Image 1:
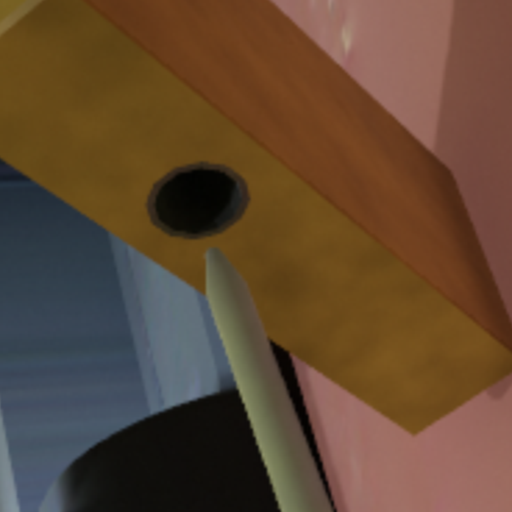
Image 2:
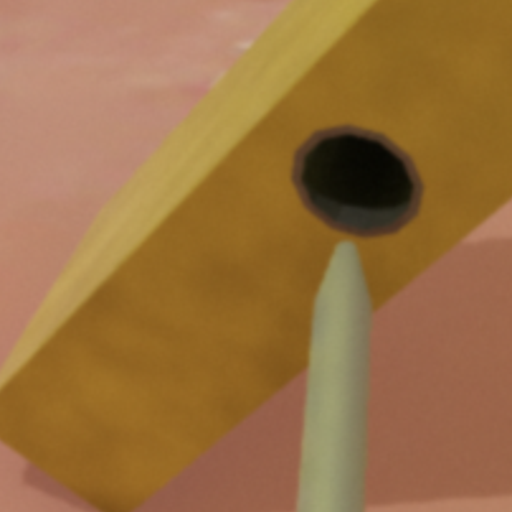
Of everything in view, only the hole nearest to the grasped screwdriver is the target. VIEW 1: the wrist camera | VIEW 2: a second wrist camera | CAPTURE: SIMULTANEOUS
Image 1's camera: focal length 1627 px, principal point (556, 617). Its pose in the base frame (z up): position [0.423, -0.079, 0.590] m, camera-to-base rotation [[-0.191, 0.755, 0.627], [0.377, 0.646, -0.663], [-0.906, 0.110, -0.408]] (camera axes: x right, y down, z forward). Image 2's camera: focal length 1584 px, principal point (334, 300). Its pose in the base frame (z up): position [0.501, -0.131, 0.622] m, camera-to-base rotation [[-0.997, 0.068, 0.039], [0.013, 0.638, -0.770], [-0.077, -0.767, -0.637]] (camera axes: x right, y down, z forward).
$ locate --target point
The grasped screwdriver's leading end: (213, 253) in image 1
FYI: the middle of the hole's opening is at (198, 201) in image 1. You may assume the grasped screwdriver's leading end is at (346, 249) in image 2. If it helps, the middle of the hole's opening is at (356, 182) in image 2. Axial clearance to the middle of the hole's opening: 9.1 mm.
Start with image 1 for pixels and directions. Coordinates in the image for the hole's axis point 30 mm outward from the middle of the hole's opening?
(263, 424)
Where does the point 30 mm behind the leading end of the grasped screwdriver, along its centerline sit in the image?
(279, 436)
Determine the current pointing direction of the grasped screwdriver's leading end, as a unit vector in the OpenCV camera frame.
[-0.33, -0.69, 0.64]
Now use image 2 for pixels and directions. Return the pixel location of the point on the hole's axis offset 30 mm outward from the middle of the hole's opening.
(239, 448)
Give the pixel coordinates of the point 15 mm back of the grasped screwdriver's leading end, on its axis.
(338, 381)
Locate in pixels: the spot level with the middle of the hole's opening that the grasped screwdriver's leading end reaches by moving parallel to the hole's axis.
(376, 179)
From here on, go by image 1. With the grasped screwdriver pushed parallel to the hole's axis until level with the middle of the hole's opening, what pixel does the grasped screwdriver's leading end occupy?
(194, 189)
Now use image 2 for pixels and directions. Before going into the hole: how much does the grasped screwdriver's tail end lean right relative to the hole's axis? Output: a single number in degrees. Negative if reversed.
11
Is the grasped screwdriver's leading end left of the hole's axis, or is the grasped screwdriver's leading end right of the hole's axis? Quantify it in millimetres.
Right, 1.3 mm
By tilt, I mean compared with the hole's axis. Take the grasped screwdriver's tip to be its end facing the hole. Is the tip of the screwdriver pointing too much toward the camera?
No
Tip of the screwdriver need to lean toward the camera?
Yes
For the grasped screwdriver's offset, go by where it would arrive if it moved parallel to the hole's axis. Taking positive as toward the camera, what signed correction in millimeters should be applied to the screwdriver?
-1.2 mm
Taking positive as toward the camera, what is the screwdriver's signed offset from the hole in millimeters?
+1.2 mm
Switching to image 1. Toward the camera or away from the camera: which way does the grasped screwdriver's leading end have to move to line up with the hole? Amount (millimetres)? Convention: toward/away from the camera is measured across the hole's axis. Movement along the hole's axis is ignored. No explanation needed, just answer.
Away, 1.8 mm
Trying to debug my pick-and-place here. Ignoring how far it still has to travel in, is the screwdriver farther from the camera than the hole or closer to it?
Closer
